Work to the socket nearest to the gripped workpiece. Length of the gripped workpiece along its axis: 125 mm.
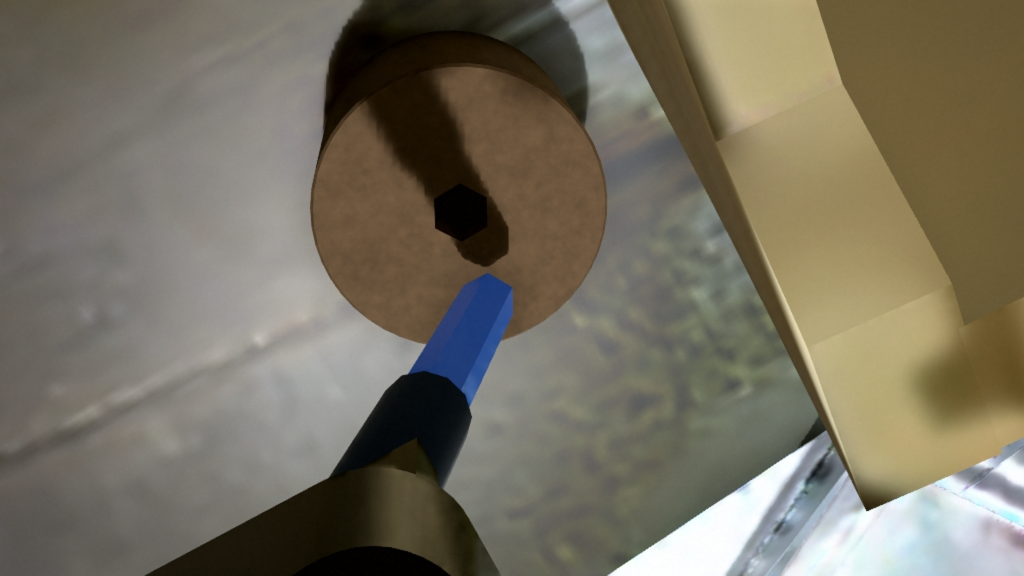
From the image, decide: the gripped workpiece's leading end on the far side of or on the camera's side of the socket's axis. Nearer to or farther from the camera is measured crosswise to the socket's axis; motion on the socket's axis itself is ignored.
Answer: far side
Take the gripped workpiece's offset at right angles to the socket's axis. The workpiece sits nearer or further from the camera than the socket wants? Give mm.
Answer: Further, 11 mm.
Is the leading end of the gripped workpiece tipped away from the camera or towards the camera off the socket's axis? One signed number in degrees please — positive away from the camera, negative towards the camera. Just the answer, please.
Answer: 5
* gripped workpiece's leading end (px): (488, 299)
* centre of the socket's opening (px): (460, 212)
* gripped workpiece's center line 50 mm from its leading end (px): (416, 431)
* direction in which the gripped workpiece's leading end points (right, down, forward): [0.16, -0.32, 0.94]
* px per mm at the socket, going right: 5.8
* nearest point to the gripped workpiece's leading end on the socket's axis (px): (466, 239)
